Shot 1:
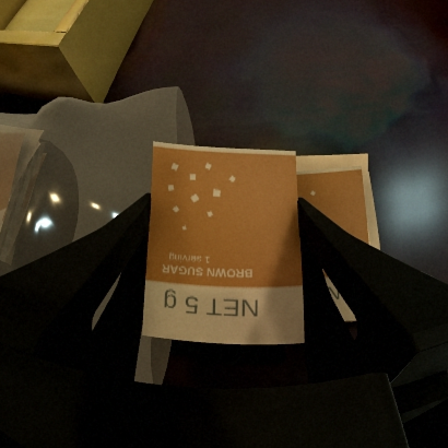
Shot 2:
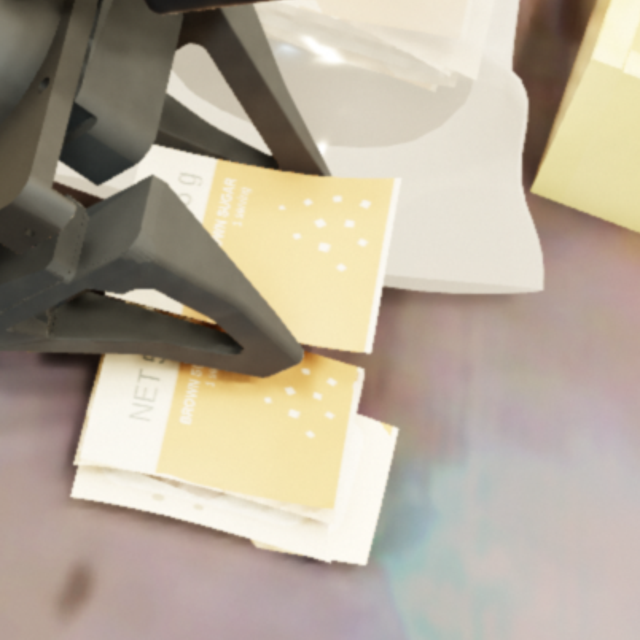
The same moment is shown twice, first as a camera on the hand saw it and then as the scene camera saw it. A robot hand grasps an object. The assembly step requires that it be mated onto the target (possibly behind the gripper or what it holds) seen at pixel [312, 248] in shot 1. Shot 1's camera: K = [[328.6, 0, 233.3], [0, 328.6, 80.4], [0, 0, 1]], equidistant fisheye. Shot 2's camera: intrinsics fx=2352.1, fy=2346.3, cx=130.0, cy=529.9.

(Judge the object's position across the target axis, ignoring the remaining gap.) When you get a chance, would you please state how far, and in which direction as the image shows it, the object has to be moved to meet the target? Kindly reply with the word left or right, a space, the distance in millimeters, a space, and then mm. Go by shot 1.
right 28.7 mm
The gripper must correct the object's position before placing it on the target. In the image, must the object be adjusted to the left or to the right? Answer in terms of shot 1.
To the right
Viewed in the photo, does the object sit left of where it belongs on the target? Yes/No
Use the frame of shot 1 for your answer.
Yes
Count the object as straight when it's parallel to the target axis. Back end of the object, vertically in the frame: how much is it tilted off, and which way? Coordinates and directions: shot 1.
4°, down
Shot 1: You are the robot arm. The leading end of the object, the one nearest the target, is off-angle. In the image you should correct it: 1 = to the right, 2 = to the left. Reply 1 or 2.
1
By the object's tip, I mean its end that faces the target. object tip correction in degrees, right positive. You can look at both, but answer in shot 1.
5
